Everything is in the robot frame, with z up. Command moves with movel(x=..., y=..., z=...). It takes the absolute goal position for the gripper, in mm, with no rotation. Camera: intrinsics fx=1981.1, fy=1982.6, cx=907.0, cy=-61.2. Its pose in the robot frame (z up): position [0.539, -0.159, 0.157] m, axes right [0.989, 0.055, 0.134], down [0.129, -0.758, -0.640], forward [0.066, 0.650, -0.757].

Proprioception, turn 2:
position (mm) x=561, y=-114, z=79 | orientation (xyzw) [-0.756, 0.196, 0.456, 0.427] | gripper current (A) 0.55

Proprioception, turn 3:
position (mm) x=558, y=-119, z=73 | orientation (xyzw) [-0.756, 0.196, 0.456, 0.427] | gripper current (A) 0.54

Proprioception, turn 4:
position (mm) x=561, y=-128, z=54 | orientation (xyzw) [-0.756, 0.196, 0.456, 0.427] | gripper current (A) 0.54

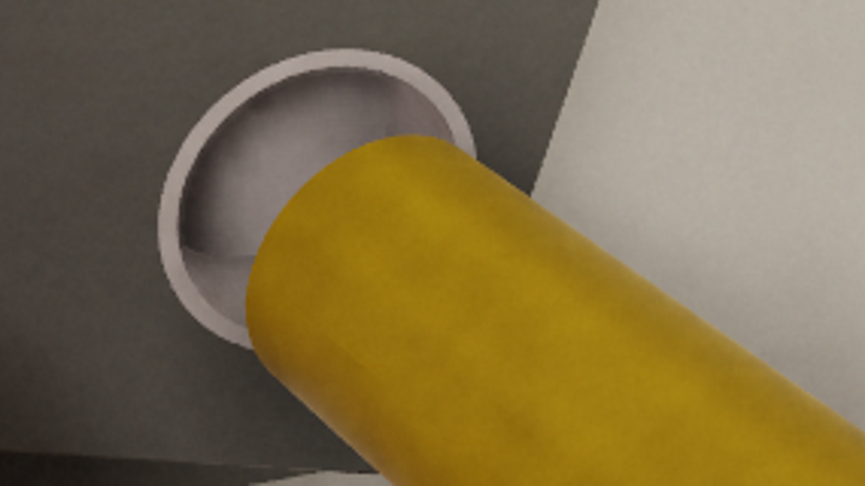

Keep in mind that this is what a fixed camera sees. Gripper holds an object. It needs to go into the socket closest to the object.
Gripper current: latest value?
0.54 A

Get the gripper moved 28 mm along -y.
movel(x=561, y=-156, z=54)

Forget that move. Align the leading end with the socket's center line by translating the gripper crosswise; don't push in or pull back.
movel(x=561, y=-128, z=55)

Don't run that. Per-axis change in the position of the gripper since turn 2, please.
x=0, y=-14, z=-25
